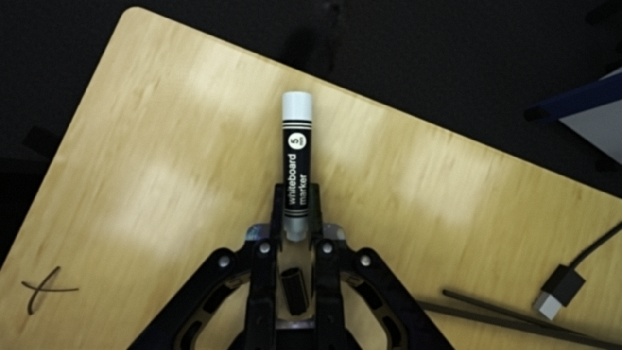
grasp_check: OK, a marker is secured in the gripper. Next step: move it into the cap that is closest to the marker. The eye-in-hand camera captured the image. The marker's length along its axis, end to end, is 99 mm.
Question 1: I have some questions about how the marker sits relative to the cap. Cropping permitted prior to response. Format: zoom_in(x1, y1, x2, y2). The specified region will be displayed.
zoom_in(190, 170, 330, 310)
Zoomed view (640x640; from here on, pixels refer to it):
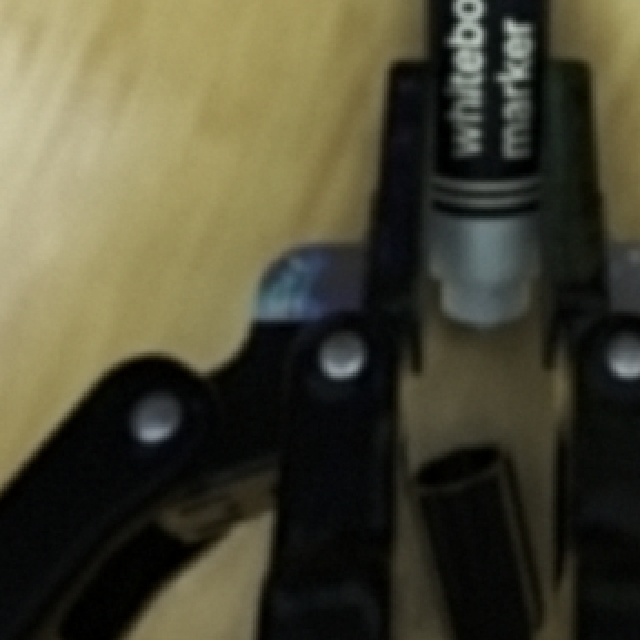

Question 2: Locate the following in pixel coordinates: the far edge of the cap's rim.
(455, 451)

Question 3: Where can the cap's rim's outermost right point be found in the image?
(500, 452)

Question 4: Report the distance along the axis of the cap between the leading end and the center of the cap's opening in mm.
18.4 mm

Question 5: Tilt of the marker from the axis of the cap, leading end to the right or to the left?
Left

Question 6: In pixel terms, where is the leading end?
(485, 331)

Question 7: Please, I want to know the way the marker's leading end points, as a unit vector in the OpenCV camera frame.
[-0.02, 0.99, 0.15]

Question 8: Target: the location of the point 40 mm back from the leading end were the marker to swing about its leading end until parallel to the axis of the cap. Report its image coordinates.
(422, 77)

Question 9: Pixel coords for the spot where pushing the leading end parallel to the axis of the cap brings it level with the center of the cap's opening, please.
(514, 449)

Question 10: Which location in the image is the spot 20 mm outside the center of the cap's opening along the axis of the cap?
(426, 336)

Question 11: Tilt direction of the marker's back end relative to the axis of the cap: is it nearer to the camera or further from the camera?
Nearer

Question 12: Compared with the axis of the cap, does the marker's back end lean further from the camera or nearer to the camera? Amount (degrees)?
Nearer, 13 degrees

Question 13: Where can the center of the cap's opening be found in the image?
(457, 466)

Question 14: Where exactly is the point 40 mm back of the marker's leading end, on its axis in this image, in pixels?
(487, 74)
